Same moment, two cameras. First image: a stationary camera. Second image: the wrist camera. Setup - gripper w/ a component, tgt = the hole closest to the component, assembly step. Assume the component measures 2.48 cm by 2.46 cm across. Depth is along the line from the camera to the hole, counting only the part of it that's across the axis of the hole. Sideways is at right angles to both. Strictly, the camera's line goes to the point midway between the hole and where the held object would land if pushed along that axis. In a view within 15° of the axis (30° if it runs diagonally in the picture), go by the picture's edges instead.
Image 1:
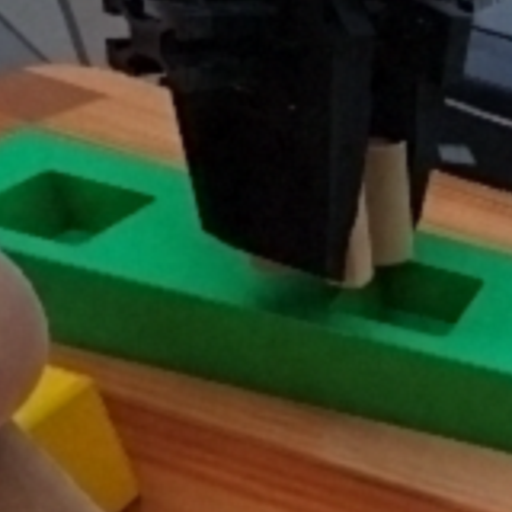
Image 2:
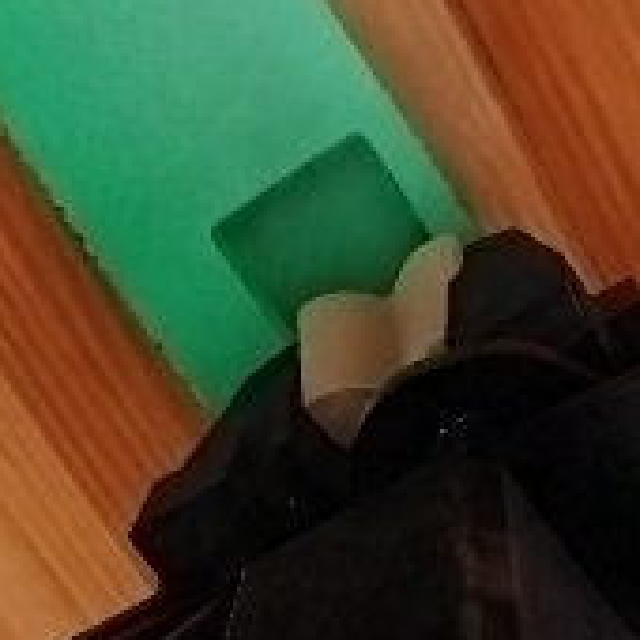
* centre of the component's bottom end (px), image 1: (335, 262)
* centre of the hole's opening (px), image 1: (410, 293)
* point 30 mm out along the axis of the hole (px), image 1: (402, 164)
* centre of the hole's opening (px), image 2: (333, 253)
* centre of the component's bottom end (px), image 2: (413, 336)
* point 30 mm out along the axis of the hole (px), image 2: (368, 318)
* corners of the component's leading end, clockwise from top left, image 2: (293, 307), (451, 227), (529, 361), (378, 435)
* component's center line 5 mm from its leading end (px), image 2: (417, 354)
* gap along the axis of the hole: 4.9 mm
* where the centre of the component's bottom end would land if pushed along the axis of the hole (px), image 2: (407, 325)
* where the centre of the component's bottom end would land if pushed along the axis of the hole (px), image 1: (338, 282)
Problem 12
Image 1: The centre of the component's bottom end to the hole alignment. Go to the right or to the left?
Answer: right
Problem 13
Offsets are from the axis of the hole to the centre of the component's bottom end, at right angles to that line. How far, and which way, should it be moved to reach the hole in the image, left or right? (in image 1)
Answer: 14.6 mm right
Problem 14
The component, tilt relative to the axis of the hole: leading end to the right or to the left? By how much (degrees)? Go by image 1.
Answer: right, 0.4 degrees
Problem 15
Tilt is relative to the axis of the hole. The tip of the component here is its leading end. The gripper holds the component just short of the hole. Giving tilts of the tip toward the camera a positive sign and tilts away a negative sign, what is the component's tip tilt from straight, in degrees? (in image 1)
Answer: +11.8°
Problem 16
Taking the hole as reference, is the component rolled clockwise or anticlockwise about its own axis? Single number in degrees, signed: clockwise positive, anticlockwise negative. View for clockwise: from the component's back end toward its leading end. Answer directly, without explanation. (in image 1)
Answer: 3.9
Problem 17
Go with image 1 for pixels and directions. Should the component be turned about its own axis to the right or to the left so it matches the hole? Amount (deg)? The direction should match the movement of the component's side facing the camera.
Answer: right, 3.9 degrees
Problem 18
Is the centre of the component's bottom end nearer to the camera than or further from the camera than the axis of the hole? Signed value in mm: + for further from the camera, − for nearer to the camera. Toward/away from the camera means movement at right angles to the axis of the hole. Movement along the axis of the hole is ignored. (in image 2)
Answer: 14.9
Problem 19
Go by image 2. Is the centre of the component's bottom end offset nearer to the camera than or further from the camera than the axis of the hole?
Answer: further
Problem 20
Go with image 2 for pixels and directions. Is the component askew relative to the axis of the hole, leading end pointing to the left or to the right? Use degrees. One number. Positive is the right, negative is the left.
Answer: 9.7
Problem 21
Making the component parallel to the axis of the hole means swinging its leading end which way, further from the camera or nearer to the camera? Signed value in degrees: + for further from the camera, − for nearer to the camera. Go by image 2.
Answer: 6.8
